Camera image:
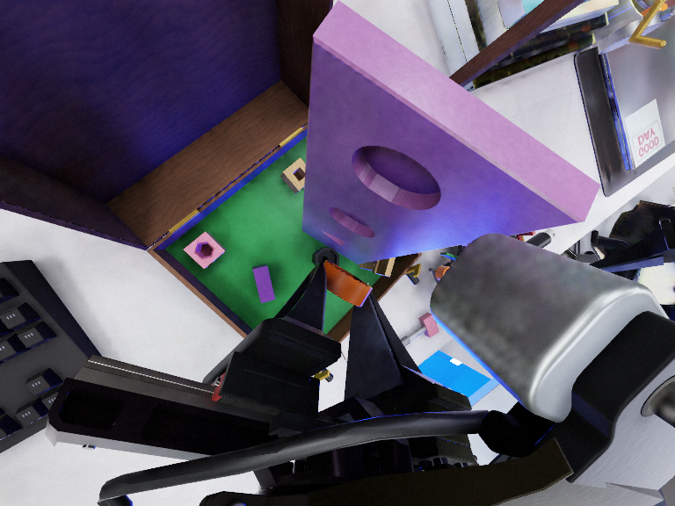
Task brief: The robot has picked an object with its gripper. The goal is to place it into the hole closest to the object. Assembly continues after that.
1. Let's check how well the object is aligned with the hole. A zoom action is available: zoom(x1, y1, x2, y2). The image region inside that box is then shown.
zoom(270, 140, 440, 310)
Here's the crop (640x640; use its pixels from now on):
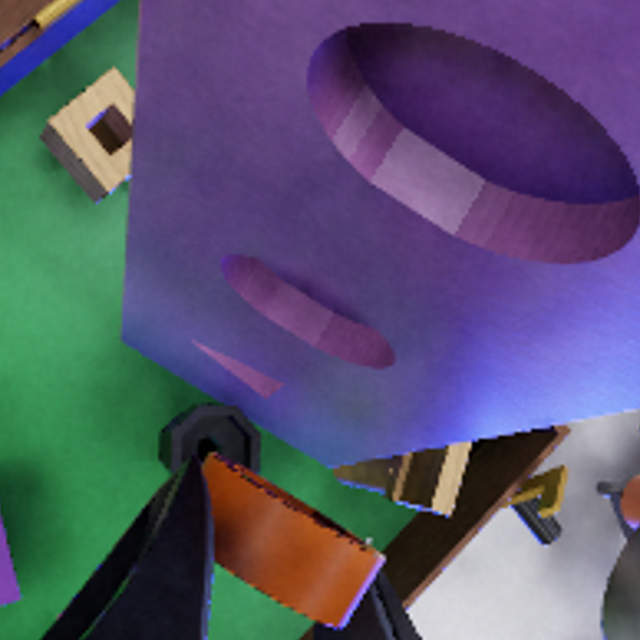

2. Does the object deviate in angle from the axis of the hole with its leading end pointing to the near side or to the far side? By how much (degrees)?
9 deg to the near side

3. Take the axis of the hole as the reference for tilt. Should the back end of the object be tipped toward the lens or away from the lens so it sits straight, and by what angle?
Toward the lens, 9°

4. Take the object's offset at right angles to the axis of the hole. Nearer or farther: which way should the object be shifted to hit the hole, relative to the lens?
Farther

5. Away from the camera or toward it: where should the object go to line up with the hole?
Away from it

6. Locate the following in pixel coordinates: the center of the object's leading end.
(297, 503)

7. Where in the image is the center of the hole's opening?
(306, 313)

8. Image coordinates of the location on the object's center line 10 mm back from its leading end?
(265, 556)

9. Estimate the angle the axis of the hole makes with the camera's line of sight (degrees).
74

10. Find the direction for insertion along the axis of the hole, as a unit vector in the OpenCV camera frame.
[0.51, -0.85, 0.15]

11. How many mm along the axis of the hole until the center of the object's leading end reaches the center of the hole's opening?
30.4 mm

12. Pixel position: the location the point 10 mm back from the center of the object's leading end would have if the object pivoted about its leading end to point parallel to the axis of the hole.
(266, 557)

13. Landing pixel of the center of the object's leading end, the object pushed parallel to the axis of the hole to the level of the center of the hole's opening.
(388, 346)

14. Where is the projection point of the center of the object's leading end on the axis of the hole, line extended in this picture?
(217, 462)
